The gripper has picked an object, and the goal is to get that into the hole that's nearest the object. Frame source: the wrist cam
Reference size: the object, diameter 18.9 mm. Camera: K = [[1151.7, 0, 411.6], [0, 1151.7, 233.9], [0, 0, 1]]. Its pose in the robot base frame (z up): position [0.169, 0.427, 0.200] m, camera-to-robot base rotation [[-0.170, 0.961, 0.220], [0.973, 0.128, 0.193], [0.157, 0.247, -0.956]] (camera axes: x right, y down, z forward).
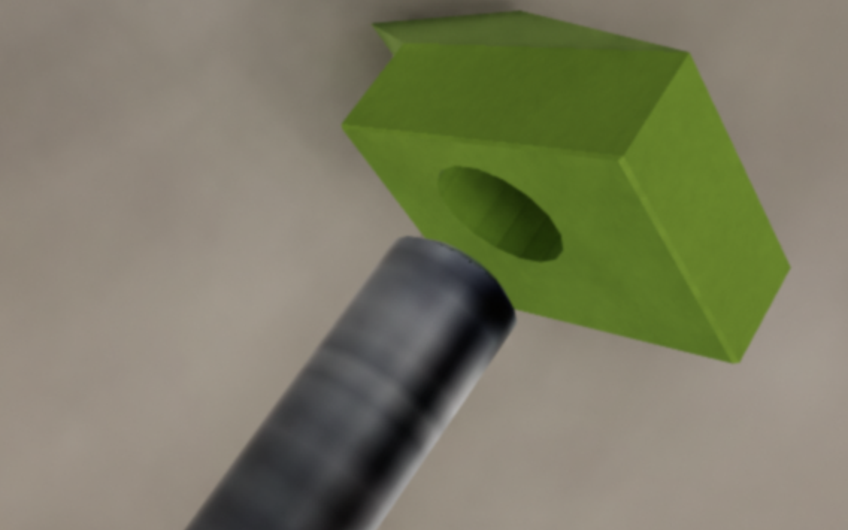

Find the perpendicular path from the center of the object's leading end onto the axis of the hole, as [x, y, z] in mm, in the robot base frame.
[1.8, 0.0, -2.9]

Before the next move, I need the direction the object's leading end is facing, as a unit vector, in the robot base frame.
[-0.74, 0.51, -0.44]

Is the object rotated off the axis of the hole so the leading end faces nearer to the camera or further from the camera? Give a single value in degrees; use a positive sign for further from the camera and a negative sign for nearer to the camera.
0

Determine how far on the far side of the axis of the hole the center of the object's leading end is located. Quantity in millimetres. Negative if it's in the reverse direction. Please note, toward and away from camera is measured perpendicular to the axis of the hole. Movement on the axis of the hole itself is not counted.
-3.4

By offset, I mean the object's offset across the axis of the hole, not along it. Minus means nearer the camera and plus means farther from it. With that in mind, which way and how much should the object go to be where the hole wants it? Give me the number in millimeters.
+3.4 mm

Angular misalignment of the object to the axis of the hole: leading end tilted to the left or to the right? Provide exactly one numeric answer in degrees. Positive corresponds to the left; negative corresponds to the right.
-1

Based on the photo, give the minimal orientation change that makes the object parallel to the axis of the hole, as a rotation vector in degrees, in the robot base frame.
[-1, 0, 1]

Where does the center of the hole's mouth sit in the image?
[498, 215]

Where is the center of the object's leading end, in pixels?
[461, 273]

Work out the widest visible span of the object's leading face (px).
137

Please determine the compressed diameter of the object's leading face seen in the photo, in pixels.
49

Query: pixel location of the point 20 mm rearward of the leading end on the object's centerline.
[374, 397]

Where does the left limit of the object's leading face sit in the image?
[405, 233]

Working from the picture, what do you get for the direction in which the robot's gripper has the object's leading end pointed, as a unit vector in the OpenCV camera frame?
[0.55, -0.75, 0.36]

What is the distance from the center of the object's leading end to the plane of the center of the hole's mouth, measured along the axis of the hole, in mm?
11.3

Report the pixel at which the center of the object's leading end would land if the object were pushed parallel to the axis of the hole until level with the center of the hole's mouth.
[506, 207]

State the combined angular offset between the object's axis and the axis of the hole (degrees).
1
